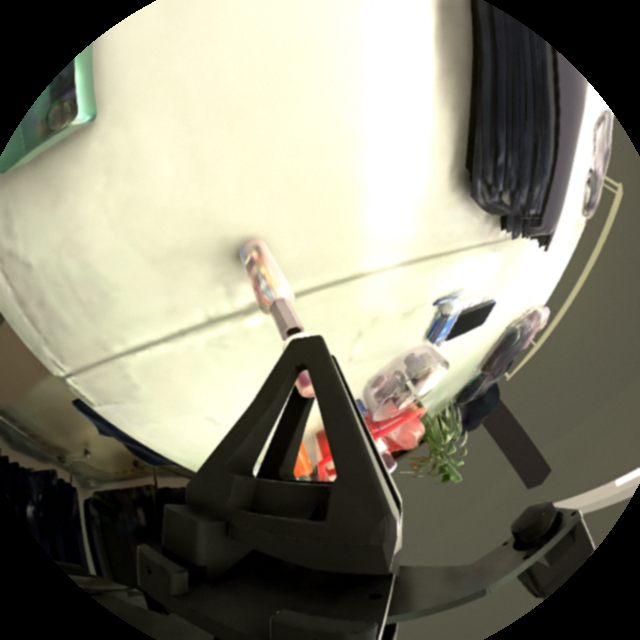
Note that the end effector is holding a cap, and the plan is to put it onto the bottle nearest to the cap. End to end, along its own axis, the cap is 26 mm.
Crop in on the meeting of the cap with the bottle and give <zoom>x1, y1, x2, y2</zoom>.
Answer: <zoom>250, 270, 350, 370</zoom>
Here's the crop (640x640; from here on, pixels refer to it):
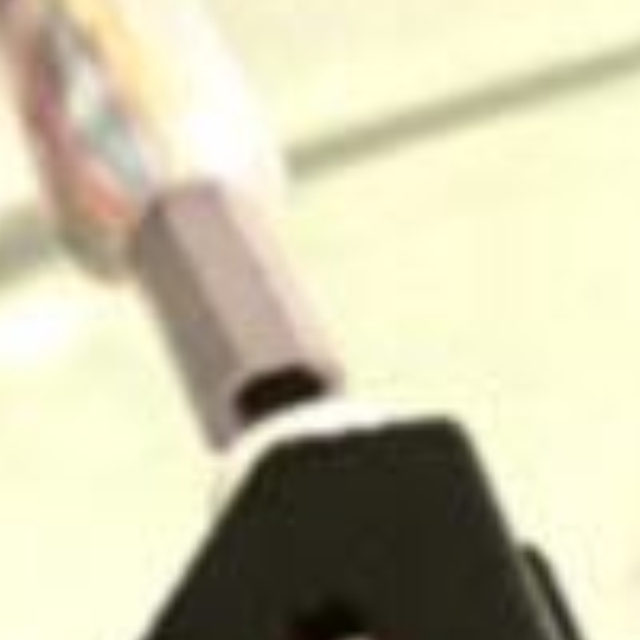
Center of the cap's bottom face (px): (307, 471)
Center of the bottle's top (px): (275, 409)
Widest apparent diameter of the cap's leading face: 221 px
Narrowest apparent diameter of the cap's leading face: 135 px
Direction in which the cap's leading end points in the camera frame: [-0.39, -0.66, 0.64]
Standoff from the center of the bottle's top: 9.5 mm
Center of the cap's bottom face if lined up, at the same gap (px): (318, 494)
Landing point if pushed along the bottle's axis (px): (264, 387)
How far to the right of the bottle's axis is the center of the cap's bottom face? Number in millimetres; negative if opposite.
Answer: 0.0
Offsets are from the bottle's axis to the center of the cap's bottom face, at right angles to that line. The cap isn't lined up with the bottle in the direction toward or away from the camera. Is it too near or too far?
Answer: Too near
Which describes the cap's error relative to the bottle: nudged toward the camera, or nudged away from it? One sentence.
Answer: It's nudged toward the camera.
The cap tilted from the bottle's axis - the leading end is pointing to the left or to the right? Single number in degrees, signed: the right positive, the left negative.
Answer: 2
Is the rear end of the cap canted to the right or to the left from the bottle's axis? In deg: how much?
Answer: 2 degrees left
